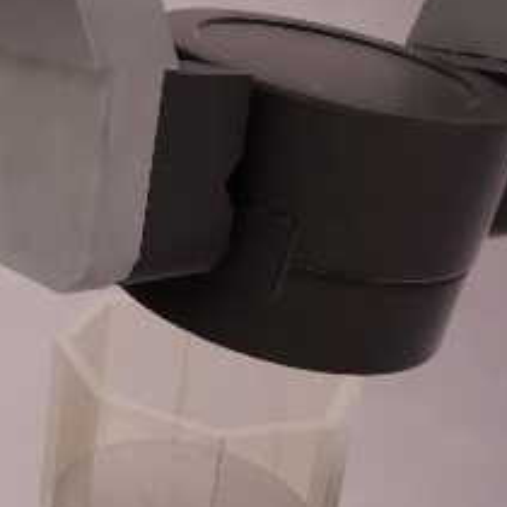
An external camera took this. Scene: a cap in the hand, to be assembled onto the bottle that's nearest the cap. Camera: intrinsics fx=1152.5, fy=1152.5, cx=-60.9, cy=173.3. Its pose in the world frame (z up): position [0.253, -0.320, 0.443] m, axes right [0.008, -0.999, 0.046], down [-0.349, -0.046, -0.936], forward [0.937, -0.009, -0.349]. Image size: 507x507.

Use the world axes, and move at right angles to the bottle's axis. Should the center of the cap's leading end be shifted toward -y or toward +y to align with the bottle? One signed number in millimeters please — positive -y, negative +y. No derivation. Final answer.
-5.4
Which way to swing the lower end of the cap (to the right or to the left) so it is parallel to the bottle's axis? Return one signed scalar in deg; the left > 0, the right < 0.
-7
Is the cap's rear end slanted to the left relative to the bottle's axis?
No
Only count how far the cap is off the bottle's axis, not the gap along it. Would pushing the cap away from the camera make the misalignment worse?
Yes
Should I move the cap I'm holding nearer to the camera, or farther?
I should move it nearer.
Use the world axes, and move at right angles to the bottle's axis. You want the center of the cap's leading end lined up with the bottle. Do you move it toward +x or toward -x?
-x
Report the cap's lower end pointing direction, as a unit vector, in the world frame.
[0.02, 0.12, -0.99]
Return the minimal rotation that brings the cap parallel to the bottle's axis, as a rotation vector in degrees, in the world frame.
[-7, 1, 0]
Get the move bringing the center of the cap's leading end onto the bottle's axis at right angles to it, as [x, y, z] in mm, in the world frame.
[-3.1, 5.4, 0.0]
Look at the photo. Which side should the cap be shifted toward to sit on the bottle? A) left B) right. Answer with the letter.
A
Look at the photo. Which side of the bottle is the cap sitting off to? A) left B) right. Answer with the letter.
B
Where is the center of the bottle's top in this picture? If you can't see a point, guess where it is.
(207, 354)
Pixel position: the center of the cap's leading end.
(263, 284)
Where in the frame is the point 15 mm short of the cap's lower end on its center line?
(308, 141)
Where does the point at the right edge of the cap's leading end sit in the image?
(441, 334)
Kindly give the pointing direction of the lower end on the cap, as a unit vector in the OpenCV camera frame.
[-0.17, 0.92, 0.36]
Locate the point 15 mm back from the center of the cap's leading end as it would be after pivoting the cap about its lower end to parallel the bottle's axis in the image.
(287, 138)
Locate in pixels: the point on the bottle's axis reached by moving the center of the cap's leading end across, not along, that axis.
(215, 296)
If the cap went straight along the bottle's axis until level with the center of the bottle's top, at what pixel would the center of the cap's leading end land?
(254, 341)
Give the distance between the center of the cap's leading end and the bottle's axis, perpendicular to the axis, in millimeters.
6.2 mm
